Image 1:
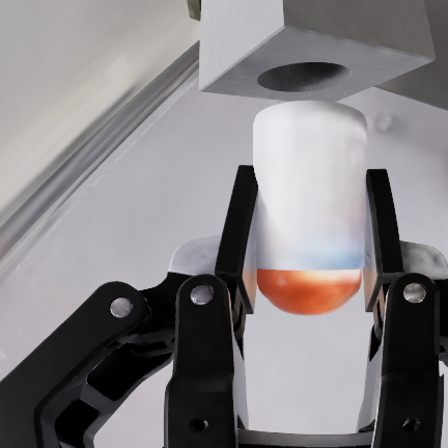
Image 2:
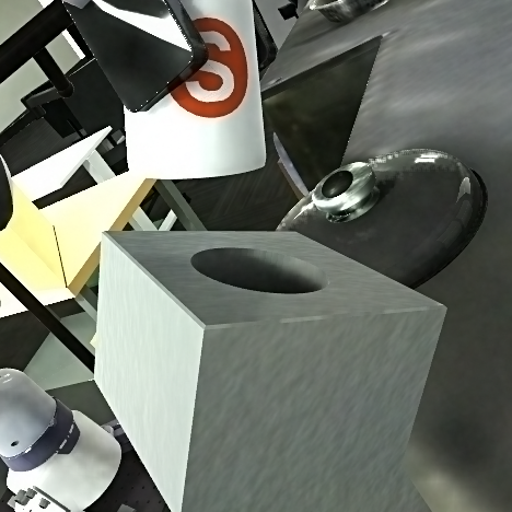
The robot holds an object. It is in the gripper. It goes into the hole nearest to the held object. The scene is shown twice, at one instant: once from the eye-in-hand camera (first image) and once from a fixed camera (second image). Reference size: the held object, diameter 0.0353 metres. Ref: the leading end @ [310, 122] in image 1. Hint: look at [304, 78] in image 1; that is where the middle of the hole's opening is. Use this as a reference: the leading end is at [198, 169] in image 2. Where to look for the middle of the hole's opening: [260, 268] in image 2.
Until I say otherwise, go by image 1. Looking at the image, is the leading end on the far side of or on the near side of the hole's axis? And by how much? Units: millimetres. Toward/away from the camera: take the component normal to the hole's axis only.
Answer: 21.6 mm to the near side

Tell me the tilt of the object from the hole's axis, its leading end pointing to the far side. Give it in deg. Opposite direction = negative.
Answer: 10

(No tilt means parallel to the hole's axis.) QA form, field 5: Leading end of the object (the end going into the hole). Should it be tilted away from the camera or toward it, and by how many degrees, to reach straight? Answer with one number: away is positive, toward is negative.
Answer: -10°

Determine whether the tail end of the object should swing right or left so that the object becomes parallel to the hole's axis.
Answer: Right
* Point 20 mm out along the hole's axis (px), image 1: [308, 130]
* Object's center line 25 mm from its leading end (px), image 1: [309, 201]
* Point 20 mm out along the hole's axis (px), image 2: [272, 191]
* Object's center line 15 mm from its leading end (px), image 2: [193, 107]
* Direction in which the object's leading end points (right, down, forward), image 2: [0.05, 0.93, 0.37]
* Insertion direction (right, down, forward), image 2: [-0.14, 0.92, 0.37]
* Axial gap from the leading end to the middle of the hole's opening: 21.2 mm
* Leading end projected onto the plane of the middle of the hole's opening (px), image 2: [189, 248]
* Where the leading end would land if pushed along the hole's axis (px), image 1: [305, 58]
